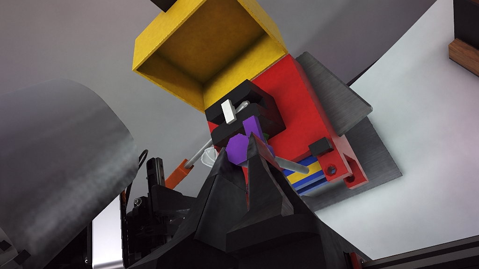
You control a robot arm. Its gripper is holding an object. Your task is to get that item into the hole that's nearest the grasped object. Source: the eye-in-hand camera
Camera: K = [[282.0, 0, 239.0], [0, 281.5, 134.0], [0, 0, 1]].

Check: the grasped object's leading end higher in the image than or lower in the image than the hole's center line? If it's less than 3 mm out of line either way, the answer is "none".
lower

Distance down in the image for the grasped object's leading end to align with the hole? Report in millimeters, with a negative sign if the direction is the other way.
-8

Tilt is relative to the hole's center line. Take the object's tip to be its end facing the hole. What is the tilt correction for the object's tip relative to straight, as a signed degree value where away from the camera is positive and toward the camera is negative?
-2°

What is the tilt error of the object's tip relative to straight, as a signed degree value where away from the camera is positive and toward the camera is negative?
+2°
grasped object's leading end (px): [308, 171]
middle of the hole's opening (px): [330, 169]
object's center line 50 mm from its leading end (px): [278, 161]
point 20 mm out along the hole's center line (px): [322, 166]
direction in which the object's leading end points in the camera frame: [0.58, 0.23, 0.78]
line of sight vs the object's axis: 23°
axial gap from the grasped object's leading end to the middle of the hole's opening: 43 mm
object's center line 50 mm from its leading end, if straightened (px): [276, 160]
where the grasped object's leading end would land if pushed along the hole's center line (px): [327, 178]
